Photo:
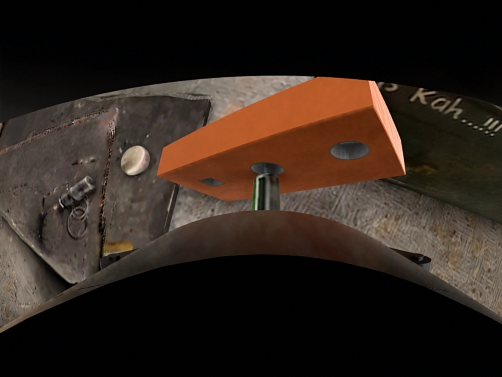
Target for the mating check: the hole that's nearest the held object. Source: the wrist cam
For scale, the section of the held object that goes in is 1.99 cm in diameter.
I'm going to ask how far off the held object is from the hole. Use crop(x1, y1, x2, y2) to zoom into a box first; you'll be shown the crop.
crop(220, 140, 320, 240)
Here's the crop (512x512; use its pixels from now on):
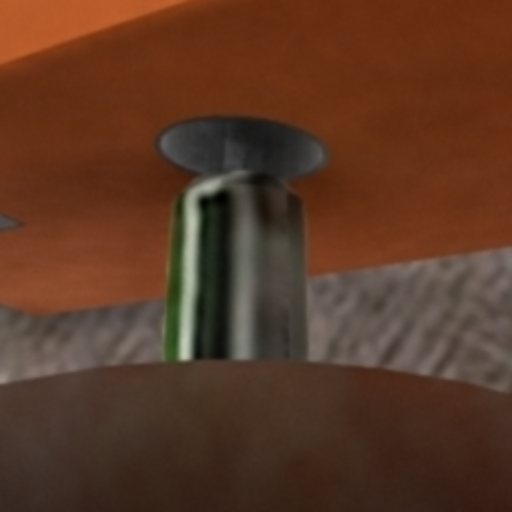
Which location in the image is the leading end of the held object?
[238, 186]
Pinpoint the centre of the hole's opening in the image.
[241, 151]
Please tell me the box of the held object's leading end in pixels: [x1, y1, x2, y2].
[181, 166, 295, 203]
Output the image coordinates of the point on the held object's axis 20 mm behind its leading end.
[237, 319]
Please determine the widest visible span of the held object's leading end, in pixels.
114 px
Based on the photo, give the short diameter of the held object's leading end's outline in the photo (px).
36 px
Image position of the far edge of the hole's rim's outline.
[239, 180]
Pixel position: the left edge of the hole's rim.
[160, 144]
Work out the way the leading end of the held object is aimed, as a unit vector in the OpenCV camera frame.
[0.03, -0.96, 0.27]
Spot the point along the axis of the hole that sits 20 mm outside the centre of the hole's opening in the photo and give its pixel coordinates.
[230, 283]
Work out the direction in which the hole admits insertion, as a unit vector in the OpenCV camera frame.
[0.10, -0.95, 0.30]
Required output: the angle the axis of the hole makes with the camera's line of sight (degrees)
68 degrees
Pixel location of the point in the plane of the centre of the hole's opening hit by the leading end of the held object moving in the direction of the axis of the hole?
[240, 161]
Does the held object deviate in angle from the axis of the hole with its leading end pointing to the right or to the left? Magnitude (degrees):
Left, 4 degrees
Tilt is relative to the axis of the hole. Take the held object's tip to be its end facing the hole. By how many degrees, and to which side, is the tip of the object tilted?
4° to the left
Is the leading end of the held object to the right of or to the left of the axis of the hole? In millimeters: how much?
0 mm
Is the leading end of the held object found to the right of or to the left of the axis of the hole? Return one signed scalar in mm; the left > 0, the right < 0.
0
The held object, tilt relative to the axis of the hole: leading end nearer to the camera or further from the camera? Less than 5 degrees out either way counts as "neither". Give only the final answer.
neither
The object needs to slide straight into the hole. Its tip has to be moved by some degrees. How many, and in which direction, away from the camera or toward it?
2 degrees, away from the camera.
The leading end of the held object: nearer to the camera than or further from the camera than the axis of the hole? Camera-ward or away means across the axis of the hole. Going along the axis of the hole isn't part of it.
Further
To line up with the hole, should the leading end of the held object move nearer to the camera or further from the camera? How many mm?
Nearer, 4 mm
